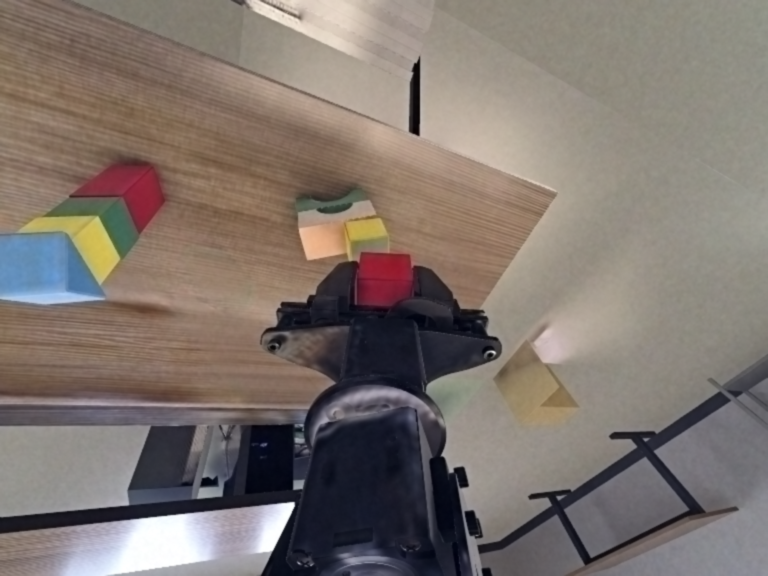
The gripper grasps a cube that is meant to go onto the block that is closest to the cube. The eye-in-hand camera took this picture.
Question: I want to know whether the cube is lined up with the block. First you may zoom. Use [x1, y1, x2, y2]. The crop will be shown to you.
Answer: [290, 180, 460, 350]
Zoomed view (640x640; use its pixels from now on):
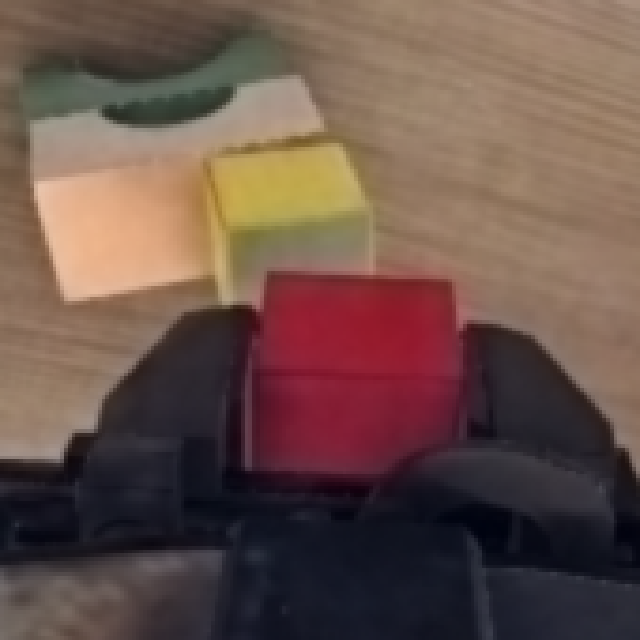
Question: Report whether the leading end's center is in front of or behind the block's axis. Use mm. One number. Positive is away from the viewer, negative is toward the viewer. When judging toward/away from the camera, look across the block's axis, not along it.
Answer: -8.3
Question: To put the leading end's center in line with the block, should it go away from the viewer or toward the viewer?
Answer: away
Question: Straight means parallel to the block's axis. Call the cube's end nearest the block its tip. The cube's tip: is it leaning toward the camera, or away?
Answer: away
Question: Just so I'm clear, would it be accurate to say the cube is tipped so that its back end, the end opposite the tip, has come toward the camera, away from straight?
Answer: Yes
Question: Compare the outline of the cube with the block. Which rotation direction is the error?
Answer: Clockwise
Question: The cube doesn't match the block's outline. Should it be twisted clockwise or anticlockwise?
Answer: anticlockwise
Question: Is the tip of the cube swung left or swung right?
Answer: It's swung right.
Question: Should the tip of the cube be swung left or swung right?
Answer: It should be swung left.
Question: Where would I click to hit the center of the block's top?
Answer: (302, 285)
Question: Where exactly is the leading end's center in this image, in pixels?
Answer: (355, 347)
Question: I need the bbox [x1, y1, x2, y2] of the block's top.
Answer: [220, 208, 377, 358]
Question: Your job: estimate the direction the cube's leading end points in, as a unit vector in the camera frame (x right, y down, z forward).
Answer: [0.01, -0.57, 0.82]
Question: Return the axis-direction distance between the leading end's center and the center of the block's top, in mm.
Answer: 35.1 mm
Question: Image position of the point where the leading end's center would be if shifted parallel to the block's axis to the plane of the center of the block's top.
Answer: (315, 242)
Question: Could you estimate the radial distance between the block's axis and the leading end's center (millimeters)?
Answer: 9.8 mm
